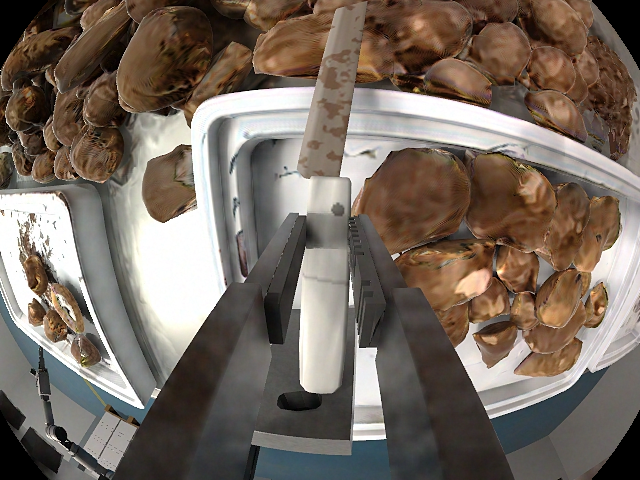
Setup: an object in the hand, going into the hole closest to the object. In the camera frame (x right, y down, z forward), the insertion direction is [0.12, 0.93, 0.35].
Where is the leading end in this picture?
[320, 391]
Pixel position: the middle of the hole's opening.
[299, 400]
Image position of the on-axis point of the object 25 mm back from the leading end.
[322, 348]
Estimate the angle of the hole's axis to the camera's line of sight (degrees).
34°
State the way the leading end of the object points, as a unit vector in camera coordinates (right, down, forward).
[-0.05, 0.99, 0.10]
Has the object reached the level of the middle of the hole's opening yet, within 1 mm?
No
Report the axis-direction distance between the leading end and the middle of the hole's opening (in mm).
8.6 mm
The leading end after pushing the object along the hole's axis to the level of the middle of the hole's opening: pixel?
[322, 400]
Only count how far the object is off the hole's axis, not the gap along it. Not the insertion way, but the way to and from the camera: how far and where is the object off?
3.2 mm too close to the camera
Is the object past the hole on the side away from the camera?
No
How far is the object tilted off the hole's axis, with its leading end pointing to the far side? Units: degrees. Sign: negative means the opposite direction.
-12
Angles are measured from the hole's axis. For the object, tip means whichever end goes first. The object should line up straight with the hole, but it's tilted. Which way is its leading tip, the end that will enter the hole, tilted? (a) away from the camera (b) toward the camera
b
